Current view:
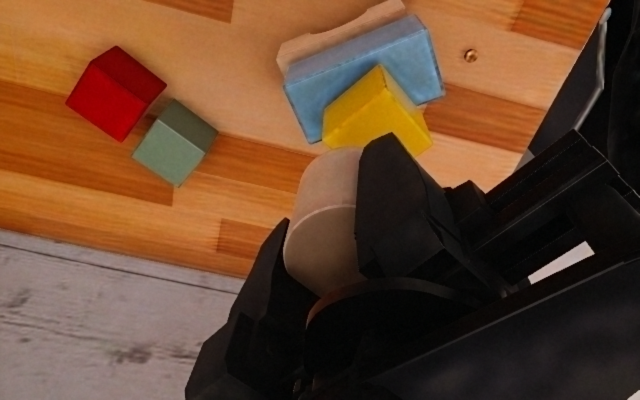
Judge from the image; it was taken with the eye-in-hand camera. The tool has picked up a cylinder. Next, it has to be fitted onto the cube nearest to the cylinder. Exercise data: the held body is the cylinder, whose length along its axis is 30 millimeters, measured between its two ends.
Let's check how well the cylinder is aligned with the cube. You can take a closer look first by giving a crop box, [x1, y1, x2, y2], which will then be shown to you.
[150, 40, 490, 380]
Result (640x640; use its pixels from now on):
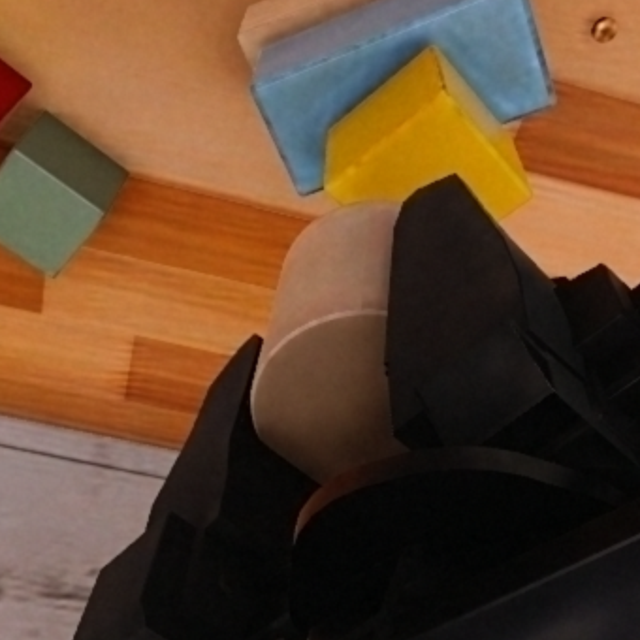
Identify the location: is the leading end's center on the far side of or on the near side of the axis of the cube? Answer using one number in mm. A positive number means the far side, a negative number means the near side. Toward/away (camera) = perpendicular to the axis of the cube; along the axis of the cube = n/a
-6
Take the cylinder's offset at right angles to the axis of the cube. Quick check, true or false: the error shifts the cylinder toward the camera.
True
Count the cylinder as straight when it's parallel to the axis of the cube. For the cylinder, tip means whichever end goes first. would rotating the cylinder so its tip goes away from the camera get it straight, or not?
no
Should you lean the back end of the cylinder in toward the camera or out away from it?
away
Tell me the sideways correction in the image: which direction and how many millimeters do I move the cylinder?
Right, 10 mm
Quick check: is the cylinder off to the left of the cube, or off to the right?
It's off to the left.
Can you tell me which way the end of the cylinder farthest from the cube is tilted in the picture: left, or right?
Left
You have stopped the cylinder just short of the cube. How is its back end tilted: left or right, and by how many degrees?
Left, 2°
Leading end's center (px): [379, 286]
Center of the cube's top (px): [428, 194]
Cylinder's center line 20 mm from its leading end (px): [376, 364]
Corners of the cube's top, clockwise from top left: [321, 189], [445, 89], [537, 198], [414, 284]
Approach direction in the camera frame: [0.03, -0.55, 0.84]
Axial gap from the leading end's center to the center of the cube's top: 40 mm
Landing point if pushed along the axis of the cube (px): [374, 172]
